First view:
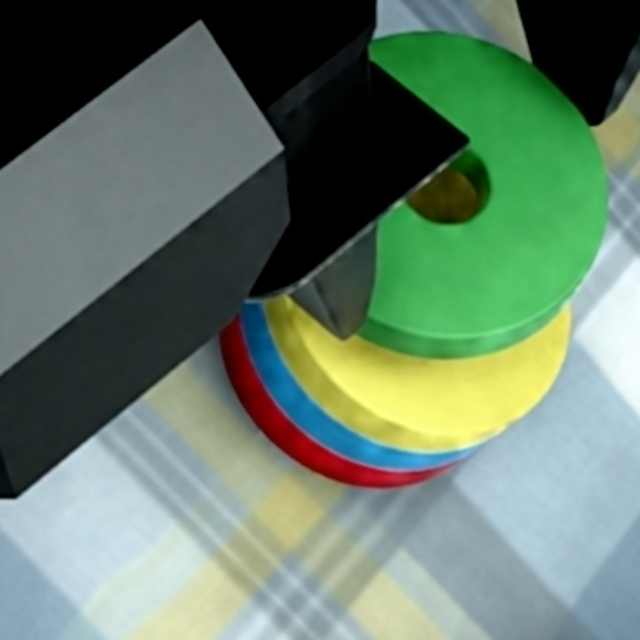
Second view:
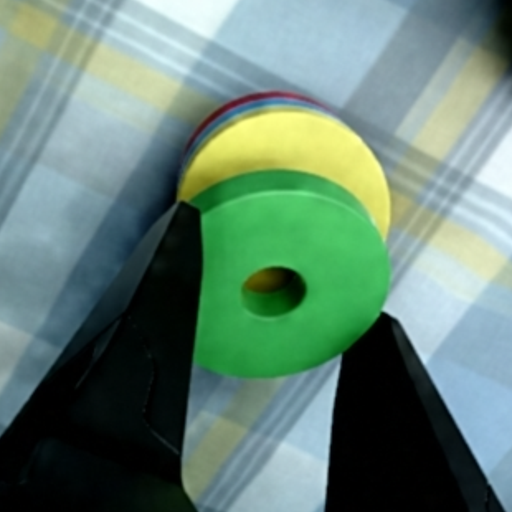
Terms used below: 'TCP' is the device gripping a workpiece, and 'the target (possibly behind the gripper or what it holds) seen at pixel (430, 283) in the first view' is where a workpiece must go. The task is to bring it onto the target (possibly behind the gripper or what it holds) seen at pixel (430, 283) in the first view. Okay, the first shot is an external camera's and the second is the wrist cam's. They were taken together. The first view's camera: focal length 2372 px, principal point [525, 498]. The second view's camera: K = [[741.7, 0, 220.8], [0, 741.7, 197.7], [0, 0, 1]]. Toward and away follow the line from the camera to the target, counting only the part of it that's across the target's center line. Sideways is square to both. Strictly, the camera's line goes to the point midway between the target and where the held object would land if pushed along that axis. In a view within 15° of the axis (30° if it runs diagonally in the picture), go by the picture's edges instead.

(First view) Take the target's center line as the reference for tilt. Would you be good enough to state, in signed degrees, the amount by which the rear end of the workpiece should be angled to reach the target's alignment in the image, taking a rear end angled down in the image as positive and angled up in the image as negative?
+10.1°
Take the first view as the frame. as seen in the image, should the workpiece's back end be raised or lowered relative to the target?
it should be lowered.
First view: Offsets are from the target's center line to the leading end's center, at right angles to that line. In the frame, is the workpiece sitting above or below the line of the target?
Above
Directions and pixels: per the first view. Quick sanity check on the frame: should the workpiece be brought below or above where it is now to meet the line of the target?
Below
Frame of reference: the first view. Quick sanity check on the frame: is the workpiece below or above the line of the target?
Above
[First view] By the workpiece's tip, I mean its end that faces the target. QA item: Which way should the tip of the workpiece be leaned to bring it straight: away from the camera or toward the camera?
The tip should be leaned 11.3° toward the camera.
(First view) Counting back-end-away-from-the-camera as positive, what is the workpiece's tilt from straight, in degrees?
-11.3 degrees
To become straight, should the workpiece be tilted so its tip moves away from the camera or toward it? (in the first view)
It should be tilted so its tip moves toward the camera.
